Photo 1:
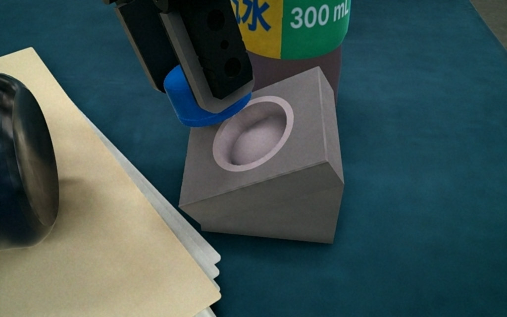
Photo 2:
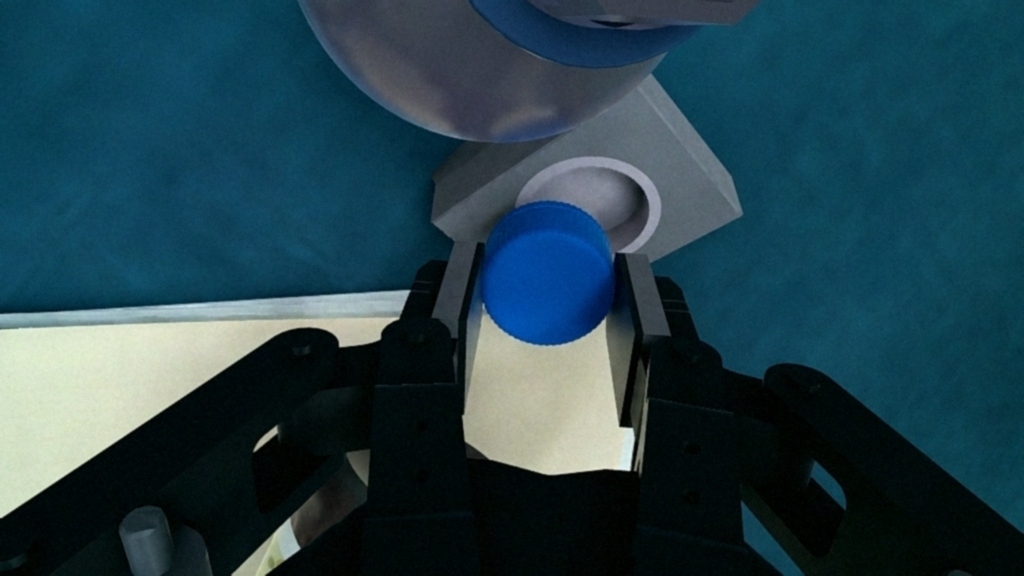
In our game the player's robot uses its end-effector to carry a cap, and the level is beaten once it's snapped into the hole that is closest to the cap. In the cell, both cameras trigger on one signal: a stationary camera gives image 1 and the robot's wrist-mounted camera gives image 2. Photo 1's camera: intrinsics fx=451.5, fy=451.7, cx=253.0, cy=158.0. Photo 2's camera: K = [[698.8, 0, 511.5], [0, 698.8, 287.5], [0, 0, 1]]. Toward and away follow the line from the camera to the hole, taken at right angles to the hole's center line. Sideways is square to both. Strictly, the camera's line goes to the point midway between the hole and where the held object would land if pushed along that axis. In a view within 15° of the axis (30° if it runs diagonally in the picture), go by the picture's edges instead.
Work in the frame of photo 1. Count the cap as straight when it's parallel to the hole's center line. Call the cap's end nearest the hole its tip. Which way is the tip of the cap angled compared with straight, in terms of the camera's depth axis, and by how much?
Toward the camera, 7°
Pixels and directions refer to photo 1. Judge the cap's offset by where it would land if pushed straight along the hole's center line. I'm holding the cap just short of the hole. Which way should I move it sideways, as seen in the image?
Right.
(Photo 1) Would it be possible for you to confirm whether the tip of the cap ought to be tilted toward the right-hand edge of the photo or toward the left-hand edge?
It ought to be tilted toward the right-hand edge.
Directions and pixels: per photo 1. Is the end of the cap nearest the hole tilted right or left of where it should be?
left
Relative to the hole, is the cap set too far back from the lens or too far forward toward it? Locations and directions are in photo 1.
Too far back from the lens, 10 mm.
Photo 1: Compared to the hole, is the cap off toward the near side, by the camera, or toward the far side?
Toward the far side, 10 mm.
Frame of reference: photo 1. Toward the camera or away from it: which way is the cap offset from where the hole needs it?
Away
